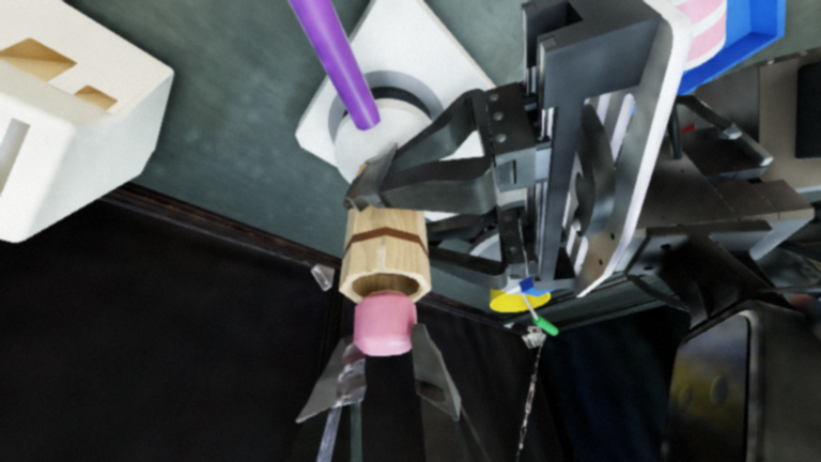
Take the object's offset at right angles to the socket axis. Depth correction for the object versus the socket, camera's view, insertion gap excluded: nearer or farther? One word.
nearer
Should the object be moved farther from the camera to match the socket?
No
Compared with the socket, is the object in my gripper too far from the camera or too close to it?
It's too far from the camera.
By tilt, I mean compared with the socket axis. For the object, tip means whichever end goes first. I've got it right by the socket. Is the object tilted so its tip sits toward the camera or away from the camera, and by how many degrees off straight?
Tip toward the camera, 3.4°
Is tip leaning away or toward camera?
toward
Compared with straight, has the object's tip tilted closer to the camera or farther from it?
Closer to the camera.
